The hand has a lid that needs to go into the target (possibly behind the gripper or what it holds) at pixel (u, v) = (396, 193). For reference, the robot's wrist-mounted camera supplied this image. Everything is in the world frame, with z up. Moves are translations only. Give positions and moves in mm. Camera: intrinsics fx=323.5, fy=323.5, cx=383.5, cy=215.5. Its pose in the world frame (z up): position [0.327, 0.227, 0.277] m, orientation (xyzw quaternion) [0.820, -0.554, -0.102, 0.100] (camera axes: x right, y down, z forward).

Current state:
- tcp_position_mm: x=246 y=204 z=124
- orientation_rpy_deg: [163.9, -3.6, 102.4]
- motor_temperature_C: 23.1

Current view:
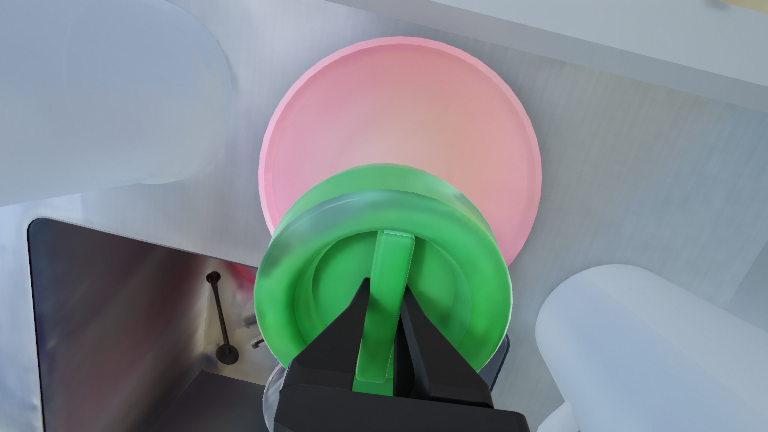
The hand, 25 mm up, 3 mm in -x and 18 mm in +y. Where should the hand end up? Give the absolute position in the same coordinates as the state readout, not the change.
x=243 y=222 z=149

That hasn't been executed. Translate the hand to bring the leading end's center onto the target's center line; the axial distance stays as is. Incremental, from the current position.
x=36 y=7 z=0
